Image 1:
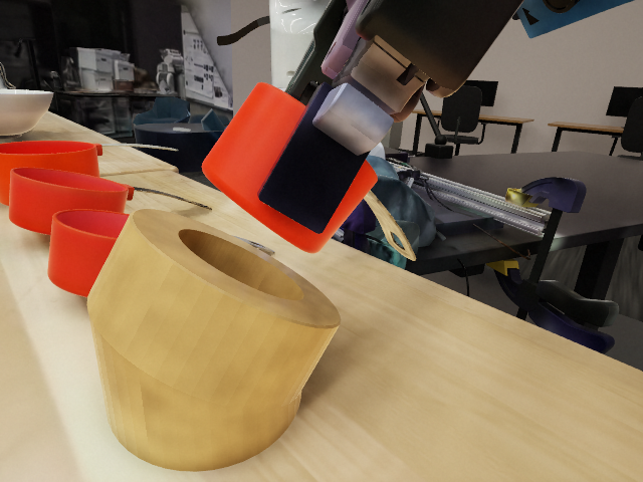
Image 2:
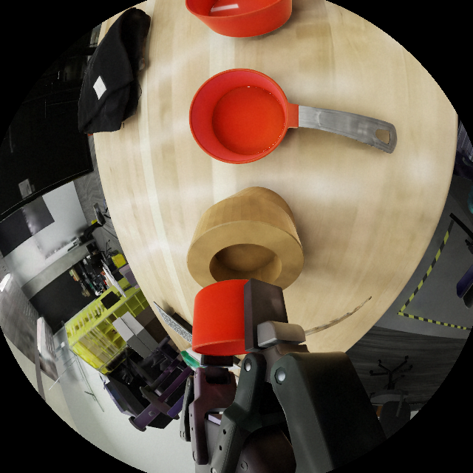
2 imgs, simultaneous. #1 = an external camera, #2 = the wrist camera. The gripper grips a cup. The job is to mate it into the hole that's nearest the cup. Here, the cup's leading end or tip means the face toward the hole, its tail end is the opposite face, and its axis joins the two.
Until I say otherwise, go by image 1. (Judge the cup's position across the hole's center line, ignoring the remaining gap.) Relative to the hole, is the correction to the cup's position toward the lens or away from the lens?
Away from the lens

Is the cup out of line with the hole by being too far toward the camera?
Yes

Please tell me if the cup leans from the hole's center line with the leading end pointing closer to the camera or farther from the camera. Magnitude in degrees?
1.4° closer

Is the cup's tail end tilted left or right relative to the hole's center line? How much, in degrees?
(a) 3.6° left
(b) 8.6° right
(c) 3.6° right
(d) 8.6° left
b
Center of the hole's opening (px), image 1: (243, 263)
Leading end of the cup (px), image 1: (258, 213)
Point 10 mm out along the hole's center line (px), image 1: (256, 240)
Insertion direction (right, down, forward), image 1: [-0.49, 0.87, 0.08]
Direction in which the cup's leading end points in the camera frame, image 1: [-0.61, 0.79, 0.03]
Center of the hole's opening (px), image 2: (245, 270)
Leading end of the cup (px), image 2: (232, 297)
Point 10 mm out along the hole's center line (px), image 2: (245, 282)
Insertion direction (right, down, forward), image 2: [0.03, -0.63, 0.77]
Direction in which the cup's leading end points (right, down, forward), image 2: [-0.11, -0.68, 0.72]
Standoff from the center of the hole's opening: 20 mm
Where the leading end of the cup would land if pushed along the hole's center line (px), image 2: (233, 274)
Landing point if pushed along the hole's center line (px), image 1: (231, 262)

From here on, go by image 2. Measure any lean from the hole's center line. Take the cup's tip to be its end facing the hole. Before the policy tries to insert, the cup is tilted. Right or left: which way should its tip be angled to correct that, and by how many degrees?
Right, 7.7 degrees
